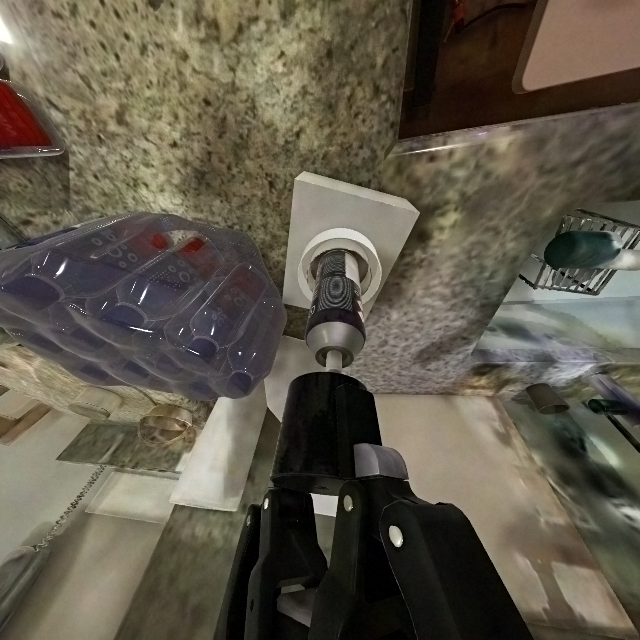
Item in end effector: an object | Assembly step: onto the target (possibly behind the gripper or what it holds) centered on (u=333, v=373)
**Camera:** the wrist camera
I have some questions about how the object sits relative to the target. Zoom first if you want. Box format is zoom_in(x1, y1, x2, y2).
zoom_in(240, 330, 390, 480)
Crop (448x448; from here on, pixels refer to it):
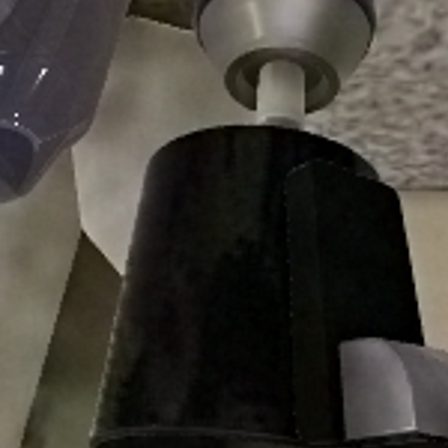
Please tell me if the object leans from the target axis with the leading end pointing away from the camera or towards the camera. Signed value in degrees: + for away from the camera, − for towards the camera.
0
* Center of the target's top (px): (279, 130)
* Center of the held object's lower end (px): (262, 190)
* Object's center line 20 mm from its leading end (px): (256, 288)
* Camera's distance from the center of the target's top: 14.9 cm
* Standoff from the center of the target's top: 17.1 mm
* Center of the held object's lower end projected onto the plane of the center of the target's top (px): (266, 123)
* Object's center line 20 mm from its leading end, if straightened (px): (256, 288)
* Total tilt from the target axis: 0°
